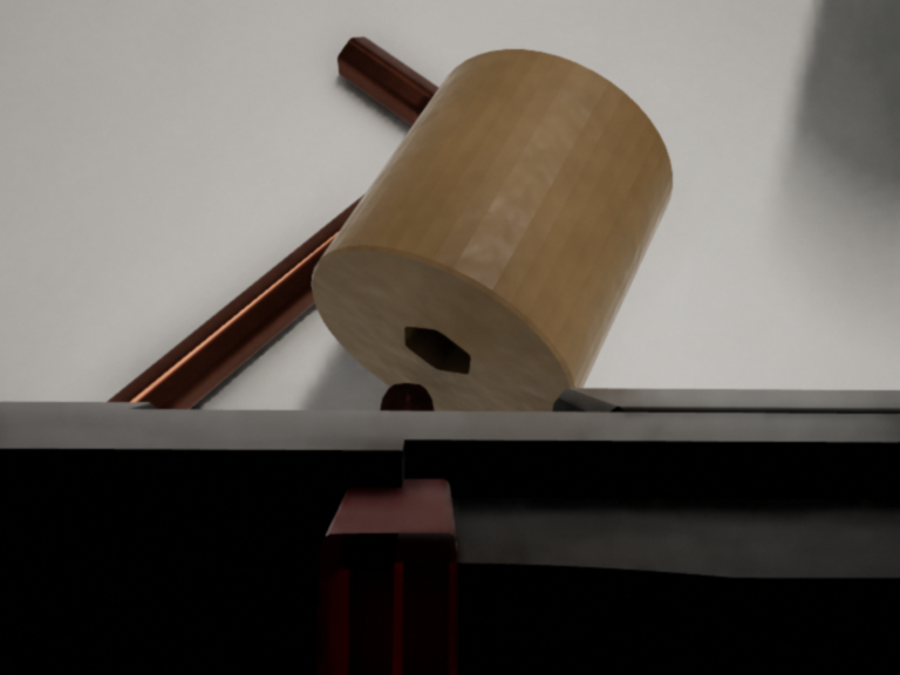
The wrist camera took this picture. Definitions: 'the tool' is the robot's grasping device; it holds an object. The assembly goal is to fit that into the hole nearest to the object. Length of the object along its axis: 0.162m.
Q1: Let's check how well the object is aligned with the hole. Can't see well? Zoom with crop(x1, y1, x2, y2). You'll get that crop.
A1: crop(370, 300, 520, 450)
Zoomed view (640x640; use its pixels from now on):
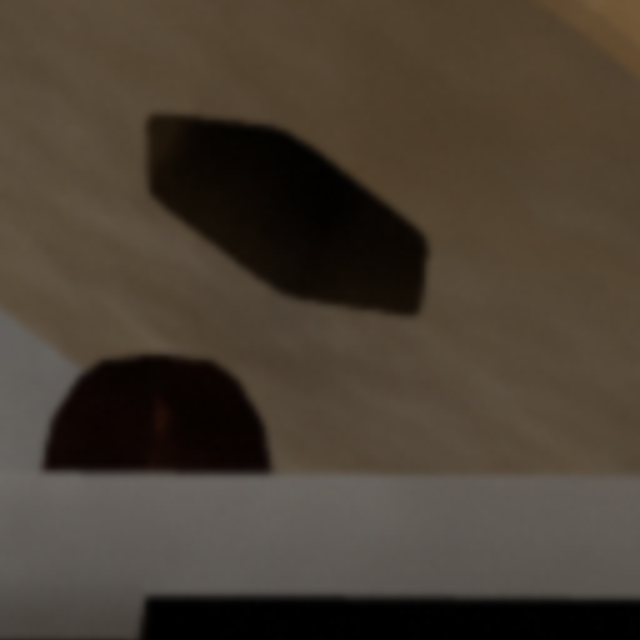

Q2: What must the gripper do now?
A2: Swing the object's back end 28° to the left and 10° toward the viewer, pivoting on its leading end. Move the object 1.1 mm to the right and 4.1 mm toward the viewer. Then guide it straight in.
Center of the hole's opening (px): (284, 215)
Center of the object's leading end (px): (159, 367)
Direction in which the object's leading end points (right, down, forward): [0.01, -0.96, 0.26]
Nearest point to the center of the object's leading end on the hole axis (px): (212, 341)
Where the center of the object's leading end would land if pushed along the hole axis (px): (230, 244)
